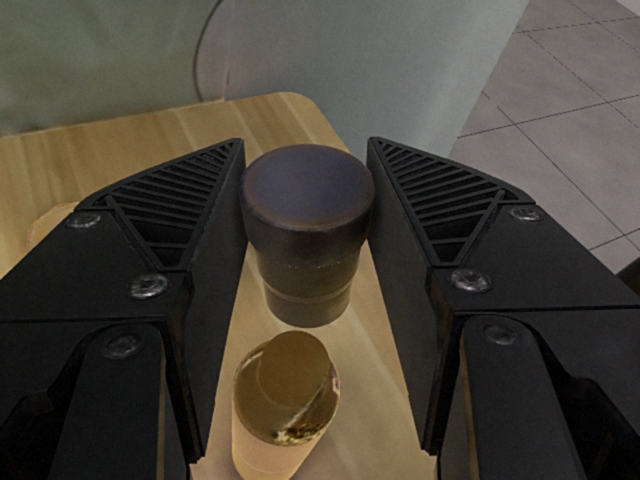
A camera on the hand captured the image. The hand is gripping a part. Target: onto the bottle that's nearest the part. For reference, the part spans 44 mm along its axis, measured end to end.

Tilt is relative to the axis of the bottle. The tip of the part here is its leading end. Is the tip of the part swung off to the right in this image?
Yes.

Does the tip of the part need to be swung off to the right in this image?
No.

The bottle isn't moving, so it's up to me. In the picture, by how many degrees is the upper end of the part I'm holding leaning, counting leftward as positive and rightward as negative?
10°

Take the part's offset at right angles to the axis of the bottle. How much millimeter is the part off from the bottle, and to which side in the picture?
3.0 mm to the left

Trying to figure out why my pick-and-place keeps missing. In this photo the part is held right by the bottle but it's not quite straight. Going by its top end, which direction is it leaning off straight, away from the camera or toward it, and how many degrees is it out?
Away from the camera, 5°

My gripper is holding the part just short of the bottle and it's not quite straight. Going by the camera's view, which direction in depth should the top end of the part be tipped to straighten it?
Toward the camera

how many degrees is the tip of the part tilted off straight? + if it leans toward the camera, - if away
+5°

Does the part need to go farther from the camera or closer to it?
Closer to the camera, by 9.8 mm.

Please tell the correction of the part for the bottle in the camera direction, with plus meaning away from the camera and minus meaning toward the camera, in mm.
-9.8 mm
